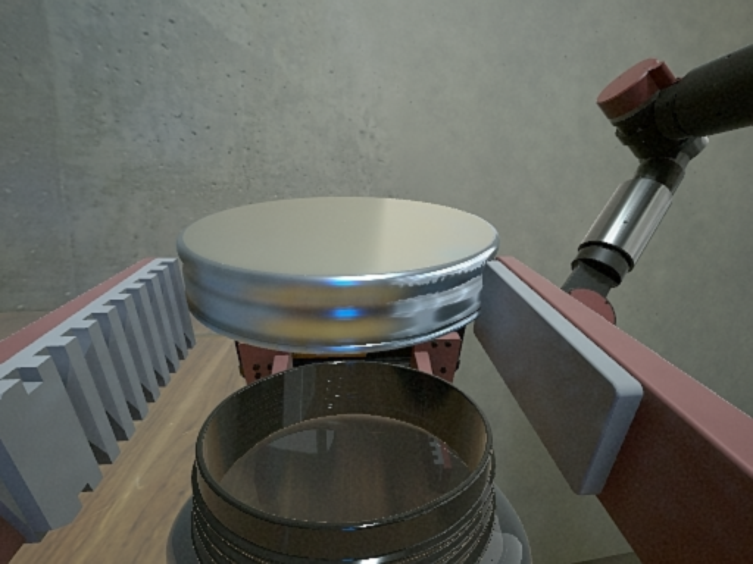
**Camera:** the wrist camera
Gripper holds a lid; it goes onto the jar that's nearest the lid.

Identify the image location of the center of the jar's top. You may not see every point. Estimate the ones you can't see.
(348,411)
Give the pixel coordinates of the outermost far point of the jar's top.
(348,360)
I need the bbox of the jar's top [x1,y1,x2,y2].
[194, 360, 492, 527]
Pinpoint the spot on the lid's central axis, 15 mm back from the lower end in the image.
(346,223)
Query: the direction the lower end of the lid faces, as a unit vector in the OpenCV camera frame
[-0.01, 0.92, 0.40]
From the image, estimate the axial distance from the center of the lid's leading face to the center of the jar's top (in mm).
37.3 mm
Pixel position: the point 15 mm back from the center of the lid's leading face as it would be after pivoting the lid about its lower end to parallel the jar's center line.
(347,222)
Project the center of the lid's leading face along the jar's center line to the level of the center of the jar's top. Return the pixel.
(347,393)
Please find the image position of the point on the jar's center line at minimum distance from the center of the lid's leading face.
(349,279)
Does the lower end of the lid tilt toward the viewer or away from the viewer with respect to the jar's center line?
Away
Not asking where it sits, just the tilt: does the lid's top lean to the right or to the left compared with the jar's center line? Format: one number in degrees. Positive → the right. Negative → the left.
-1
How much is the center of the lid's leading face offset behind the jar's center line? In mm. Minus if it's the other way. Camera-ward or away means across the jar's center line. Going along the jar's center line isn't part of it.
11.1
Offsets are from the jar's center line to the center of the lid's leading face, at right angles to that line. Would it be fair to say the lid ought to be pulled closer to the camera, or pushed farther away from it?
pulled
